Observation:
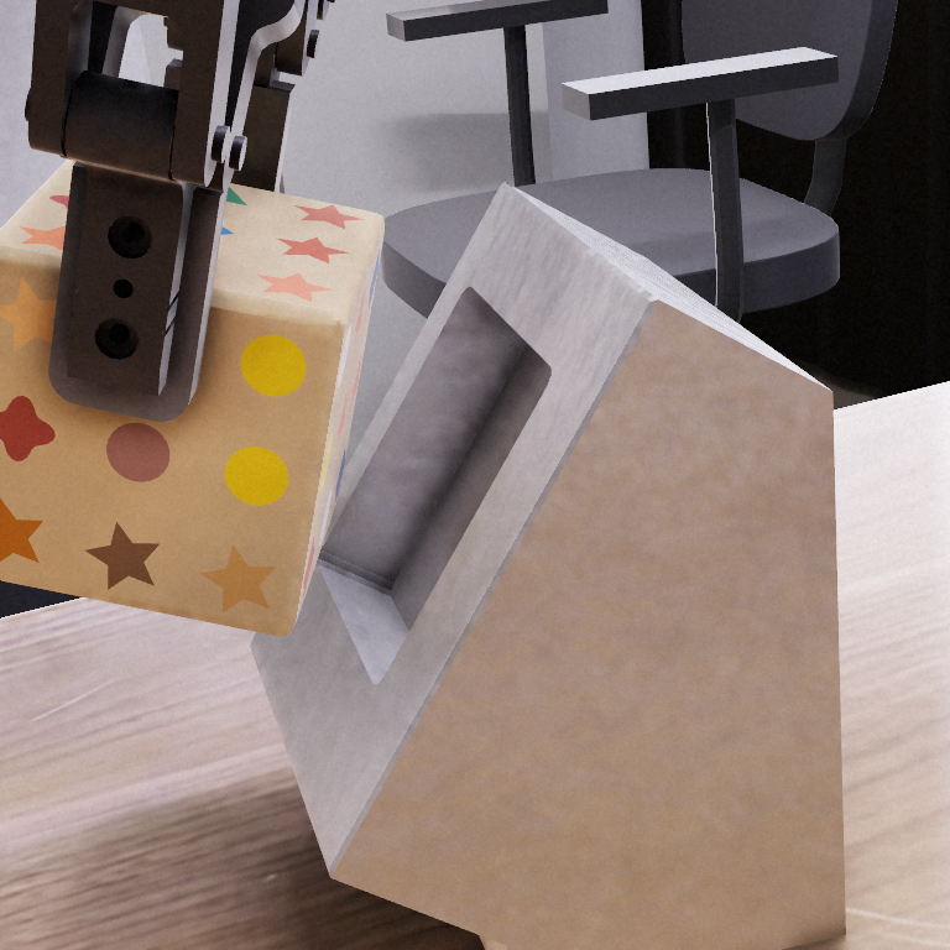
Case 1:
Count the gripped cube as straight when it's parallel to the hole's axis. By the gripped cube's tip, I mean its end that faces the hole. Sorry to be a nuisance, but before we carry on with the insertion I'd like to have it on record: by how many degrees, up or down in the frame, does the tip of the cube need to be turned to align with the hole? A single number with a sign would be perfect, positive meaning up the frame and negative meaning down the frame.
-14°
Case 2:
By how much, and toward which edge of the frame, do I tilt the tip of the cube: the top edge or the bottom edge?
14° toward the bottom edge
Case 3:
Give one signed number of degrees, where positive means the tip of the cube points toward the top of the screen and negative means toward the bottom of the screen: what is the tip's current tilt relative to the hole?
14
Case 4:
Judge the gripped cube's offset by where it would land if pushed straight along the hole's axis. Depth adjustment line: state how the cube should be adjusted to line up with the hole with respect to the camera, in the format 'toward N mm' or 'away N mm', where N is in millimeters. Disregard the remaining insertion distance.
toward 4.4 mm
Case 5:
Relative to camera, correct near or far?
Near
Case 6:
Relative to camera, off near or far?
Far
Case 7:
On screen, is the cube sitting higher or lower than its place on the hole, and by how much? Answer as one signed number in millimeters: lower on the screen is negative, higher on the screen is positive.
+2.5 mm
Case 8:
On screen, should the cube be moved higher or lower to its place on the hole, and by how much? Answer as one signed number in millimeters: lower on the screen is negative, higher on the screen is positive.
-2.5 mm
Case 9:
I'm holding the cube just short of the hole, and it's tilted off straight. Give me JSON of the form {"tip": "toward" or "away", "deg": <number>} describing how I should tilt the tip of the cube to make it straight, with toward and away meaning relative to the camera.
{"tip": "away", "deg": 21}
